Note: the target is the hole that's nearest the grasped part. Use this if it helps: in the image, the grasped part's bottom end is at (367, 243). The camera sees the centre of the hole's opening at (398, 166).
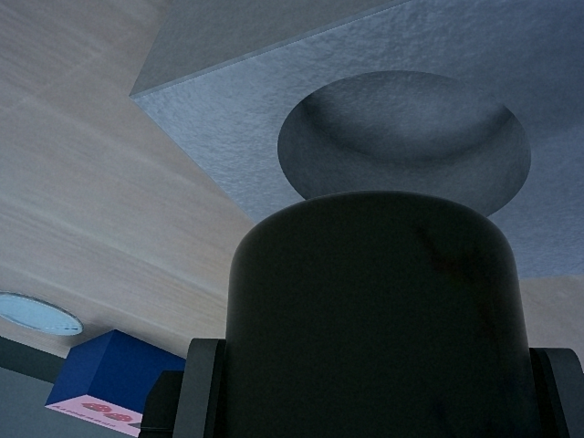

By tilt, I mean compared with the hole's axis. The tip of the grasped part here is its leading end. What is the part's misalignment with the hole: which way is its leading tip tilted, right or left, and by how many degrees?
Left, 8 degrees

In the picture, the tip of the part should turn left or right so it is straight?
right

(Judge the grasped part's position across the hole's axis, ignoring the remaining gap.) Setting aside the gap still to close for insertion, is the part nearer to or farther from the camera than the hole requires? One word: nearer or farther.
nearer

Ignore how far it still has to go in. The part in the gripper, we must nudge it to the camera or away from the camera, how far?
Away from the camera, 5.3 mm.

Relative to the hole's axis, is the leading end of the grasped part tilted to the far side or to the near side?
near side

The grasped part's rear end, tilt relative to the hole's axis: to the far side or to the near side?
far side
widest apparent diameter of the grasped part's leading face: 245 px
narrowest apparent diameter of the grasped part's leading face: 101 px
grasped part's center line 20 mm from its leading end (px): (372, 337)
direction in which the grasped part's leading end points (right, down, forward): [0.02, -0.90, 0.44]
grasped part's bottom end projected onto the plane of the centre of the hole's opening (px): (378, 150)
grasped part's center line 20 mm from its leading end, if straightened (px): (357, 331)
